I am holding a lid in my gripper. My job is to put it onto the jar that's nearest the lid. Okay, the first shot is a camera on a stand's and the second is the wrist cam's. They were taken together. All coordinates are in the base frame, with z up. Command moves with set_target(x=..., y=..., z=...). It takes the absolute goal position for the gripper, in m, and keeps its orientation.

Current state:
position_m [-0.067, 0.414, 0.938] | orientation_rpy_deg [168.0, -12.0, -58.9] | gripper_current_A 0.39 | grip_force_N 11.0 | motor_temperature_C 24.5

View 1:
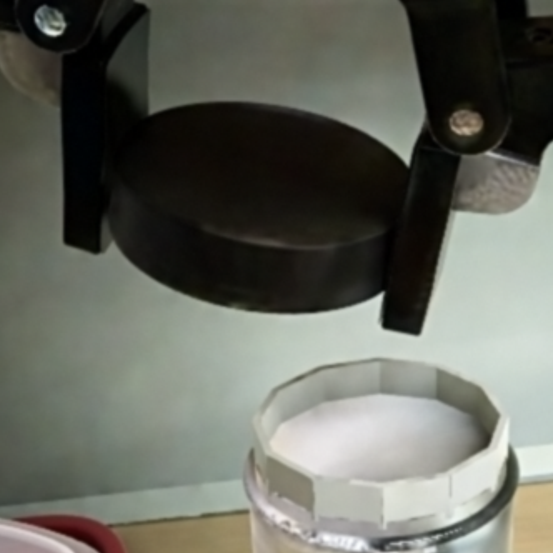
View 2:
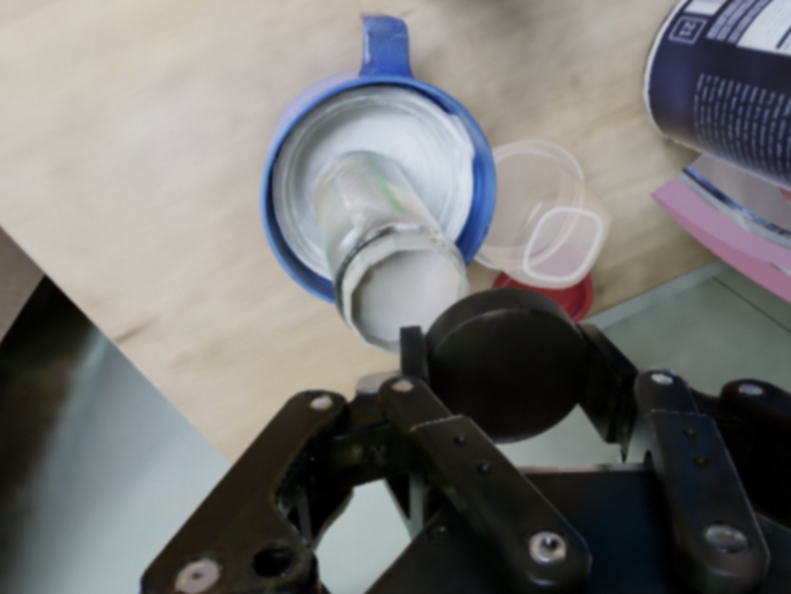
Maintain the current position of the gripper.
set_target(x=-0.067, y=0.414, z=0.938)
